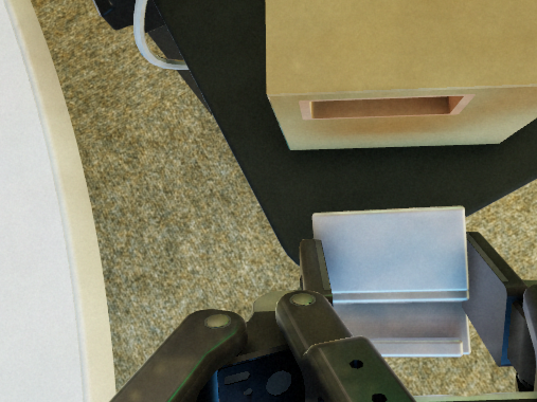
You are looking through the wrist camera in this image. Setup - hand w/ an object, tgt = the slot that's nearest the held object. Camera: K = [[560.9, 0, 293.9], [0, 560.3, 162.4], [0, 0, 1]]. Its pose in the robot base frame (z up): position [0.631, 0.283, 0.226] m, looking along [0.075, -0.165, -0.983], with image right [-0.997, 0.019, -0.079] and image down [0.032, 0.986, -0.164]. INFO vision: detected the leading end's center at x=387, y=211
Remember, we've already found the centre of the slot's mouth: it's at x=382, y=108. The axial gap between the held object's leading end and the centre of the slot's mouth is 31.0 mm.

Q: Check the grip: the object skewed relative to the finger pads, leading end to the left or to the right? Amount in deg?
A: 0 deg
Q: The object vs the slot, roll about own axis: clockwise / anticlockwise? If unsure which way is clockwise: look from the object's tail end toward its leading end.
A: anticlockwise
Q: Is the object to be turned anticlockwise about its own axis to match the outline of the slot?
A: no
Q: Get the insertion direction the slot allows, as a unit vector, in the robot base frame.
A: [0.00, -1.00, 0.00]
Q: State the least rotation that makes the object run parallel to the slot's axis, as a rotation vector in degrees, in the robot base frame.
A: [0, 0, -1]
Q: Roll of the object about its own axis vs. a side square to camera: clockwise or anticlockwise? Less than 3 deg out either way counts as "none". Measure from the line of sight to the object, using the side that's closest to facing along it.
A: none
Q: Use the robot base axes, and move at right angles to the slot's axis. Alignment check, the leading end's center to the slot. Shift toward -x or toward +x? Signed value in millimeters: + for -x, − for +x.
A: -0.2
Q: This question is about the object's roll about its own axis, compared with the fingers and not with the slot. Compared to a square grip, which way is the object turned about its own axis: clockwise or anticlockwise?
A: anticlockwise
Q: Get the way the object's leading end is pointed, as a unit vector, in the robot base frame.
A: [0.01, -1.00, 0.00]
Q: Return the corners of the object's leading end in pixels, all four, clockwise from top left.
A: x=311, y=212, x=464, y=204, x=458, y=210, x=321, y=217
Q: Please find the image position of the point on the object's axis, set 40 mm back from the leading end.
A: x=395, y=349
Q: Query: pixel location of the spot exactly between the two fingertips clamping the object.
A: x=387, y=261
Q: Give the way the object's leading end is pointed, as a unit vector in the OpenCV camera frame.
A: [-0.03, -0.98, 0.17]
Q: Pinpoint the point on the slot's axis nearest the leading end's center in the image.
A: x=387, y=210
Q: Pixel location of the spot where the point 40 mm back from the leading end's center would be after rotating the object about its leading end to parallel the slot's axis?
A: x=393, y=349
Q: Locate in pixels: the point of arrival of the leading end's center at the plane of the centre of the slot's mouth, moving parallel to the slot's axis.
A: x=382, y=111
